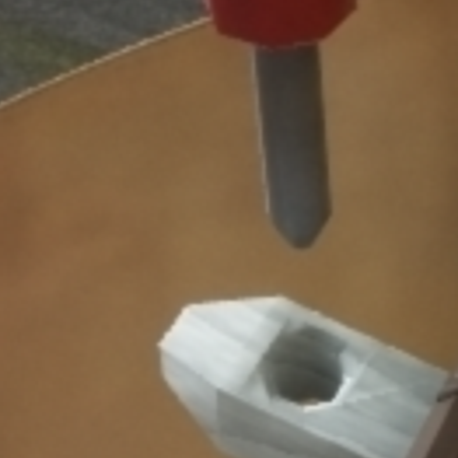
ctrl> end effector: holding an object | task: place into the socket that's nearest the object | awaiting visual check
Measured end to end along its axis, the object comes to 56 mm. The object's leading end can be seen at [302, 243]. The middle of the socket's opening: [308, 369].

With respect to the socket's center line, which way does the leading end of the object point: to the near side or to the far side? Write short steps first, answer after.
If it were straight, the object would be seen about 36° from end-on
It's seen about 52° from end-on
Its tail end leans 52 - 36 = 16° to the far side, so its leading end points to the near side
Answer: near side
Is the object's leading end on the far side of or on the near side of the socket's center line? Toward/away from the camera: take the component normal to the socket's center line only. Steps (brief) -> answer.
Leading end at [302, 243], socket at [308, 369]
Gap along the axis ≈ 5.7 mm
Pushed straight in, it lands at [303, 276]
Its miss has a component of 93.6 px to the far side
Scale that way ≈ 8.21 px/mm
Offset = 93.6 / 8.21 = 11.4 mm
Answer: far side
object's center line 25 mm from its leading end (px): [283, 29]
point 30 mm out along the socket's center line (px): [303, 187]
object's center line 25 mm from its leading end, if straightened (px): [297, 81]
